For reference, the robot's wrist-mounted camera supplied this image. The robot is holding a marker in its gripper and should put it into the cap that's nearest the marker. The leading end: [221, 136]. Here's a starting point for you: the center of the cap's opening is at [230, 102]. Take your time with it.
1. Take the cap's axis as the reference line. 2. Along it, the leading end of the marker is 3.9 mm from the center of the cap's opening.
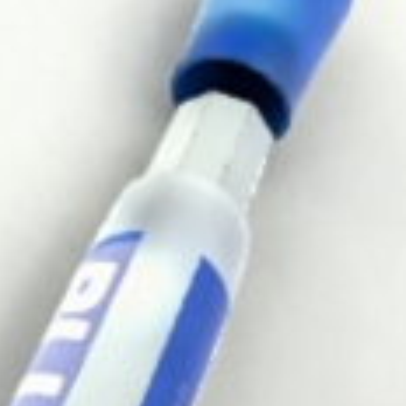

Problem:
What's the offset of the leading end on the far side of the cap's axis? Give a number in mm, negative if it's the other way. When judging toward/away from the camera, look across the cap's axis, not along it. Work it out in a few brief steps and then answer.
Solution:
Leading end at [221, 136], cap at [230, 102]
Gap along the axis ≈ 3.9 mm
Pushed straight in, it lands at [231, 115]
Its miss has a component of 11.2 px away from the camera
Scale that way ≈ 5.5 px/mm
Offset = 11.2 / 5.5 = 2.0 mm
Answer: +2.0

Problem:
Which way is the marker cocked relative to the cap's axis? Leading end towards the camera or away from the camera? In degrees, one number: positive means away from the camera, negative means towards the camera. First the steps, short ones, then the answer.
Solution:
Leading end at [221, 136]
30 mm back along its center line: [155, 289]
If it were straight, that would be at [139, 319]
The difference has a component of 29.9 px towards the camera
At about 5.26 px/mm, that's 29.9 / 5.26 = 5.7 mm
Its back end leans asin(5.7 / 30) = 11° that way, so its leading end points away from the camera
Answer: +11

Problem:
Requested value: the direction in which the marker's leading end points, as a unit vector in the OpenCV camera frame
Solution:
[0.29, -0.58, 0.76]

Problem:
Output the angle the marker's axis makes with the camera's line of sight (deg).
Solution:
37
